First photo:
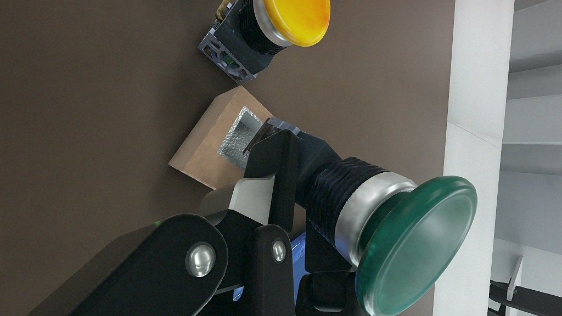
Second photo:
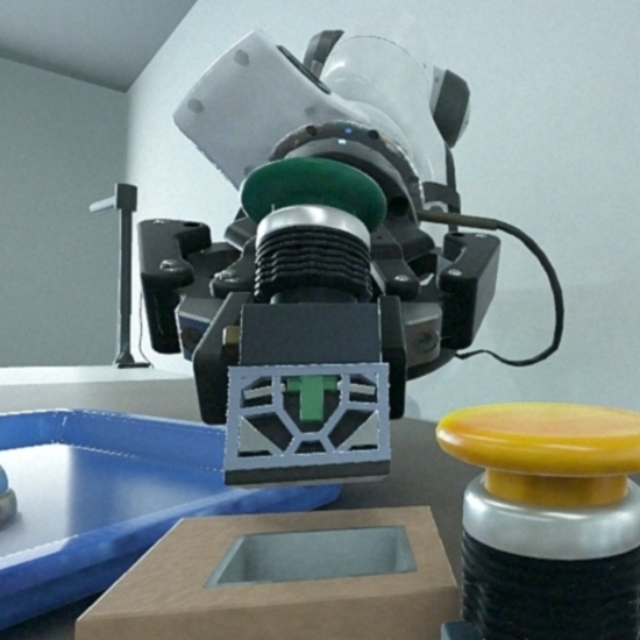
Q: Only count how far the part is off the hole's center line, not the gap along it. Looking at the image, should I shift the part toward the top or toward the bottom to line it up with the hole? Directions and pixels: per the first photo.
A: Shift it toward the top of the image.
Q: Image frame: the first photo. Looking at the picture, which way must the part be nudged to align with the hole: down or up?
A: Up
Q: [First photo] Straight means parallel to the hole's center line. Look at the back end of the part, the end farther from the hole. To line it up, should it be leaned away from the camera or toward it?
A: Away
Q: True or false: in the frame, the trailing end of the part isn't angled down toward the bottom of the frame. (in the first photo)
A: False
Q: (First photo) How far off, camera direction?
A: 1.8 mm too far from the camera.
